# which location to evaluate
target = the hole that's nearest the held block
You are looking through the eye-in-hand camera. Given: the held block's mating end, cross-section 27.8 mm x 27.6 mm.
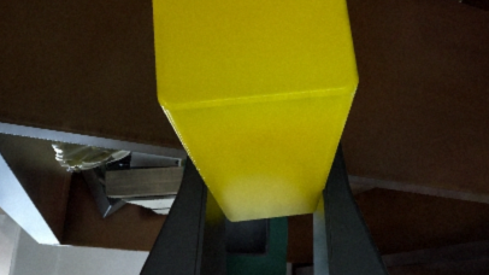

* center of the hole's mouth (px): (237, 222)
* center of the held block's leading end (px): (268, 173)
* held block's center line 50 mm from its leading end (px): (262, 107)
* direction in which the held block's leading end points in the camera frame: [-0.02, 0.25, 0.97]
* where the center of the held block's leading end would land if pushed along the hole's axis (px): (262, 221)

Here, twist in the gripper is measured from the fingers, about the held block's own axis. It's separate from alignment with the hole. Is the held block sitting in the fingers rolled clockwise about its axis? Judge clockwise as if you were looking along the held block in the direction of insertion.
no

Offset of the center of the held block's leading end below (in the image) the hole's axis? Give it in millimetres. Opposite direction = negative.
-0.6

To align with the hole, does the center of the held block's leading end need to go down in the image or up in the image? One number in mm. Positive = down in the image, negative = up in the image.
0.6

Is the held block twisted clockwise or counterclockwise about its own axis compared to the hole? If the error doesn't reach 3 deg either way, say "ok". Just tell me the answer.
counterclockwise

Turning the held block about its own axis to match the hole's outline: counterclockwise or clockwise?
clockwise

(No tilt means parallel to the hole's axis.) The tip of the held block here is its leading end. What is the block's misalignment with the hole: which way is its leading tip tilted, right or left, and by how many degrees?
Right, 3 degrees

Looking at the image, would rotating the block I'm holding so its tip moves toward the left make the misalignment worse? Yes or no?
No
